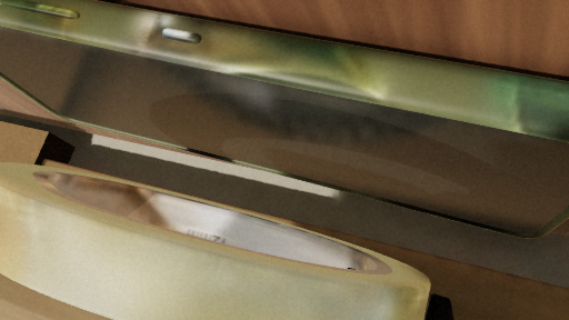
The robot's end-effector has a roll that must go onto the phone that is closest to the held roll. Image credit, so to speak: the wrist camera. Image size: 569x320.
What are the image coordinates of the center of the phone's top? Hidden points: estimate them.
(241, 132)
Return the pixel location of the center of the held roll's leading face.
(215, 214)
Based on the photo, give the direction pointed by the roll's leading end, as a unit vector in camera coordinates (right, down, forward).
[0.25, -0.97, 0.04]
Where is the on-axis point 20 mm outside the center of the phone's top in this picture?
(216, 204)
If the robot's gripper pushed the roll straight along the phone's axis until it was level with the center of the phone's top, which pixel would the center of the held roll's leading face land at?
(247, 123)
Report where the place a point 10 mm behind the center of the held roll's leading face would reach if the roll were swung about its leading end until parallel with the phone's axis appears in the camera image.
(201, 255)
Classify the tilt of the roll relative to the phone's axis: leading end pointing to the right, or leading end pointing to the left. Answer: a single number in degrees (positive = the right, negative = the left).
-5
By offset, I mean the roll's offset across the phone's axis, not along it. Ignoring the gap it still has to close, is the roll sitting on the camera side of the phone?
Yes
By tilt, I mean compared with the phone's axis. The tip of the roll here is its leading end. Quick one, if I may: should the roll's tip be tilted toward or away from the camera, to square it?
Away
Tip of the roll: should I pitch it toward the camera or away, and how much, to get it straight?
Away, 12°
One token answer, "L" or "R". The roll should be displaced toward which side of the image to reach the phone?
L
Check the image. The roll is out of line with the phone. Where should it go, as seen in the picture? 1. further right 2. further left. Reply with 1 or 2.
2
